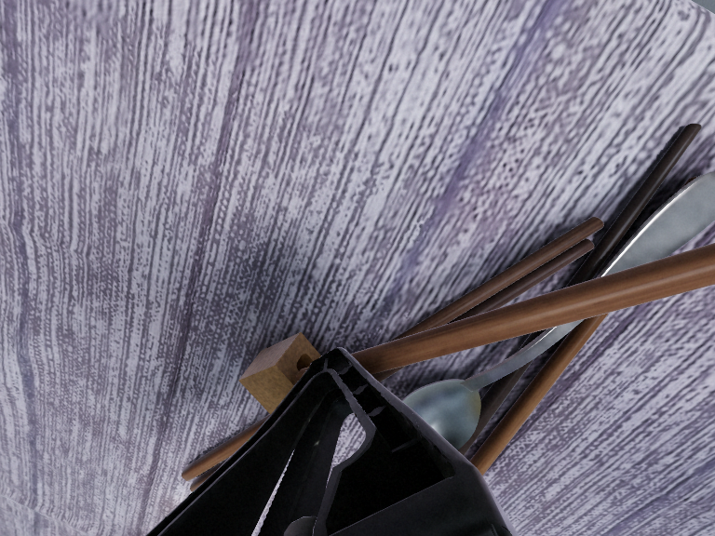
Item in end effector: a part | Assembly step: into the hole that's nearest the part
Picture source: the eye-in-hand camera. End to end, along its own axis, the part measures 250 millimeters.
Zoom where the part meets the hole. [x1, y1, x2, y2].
[230, 320, 330, 420]
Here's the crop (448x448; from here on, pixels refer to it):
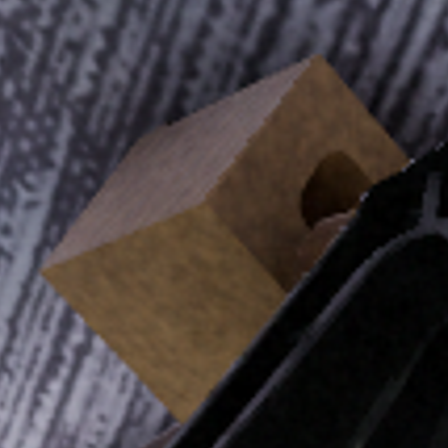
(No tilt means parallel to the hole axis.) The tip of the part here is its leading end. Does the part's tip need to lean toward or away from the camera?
It needs to lean away from the camera.
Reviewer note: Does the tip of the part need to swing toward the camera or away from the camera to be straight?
The tip needs to swing 7° away from the camera.
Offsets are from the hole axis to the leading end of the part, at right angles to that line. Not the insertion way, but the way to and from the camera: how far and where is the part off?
7 mm too close to the camera
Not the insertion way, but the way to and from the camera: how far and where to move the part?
7 mm farther from the camera
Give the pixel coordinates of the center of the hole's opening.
(342, 205)
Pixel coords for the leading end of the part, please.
(322, 272)
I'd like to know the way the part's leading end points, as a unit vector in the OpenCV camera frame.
[-0.82, 0.38, 0.42]
